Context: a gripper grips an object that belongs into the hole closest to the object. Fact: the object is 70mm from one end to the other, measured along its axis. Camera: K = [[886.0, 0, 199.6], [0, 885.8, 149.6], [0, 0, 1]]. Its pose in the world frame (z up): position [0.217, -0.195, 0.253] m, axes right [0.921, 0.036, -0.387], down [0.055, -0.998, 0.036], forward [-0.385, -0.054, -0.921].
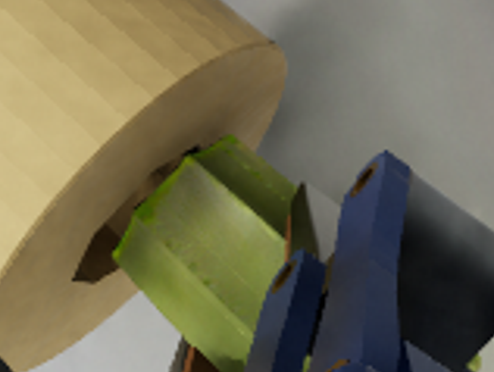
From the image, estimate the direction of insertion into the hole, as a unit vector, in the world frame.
[-0.81, 0.59, 0.00]
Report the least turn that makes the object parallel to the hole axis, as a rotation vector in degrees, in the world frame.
[2, 2, 0]
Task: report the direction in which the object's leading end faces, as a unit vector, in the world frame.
[-0.80, 0.60, -0.05]
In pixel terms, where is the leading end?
x=175, y=200
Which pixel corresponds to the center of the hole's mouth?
x=143, y=219
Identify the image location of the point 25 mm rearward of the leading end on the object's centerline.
x=255, y=276
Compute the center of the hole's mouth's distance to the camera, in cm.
20.4 cm
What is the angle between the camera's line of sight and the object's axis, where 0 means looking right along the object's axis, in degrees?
72°
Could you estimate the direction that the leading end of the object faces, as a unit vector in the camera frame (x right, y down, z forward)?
[-0.70, -0.64, 0.32]
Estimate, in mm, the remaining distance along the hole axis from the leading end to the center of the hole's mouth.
3.6 mm
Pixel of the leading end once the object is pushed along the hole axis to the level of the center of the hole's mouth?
x=164, y=189
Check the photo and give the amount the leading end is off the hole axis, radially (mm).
8.8 mm
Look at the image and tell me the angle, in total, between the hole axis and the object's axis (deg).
3°
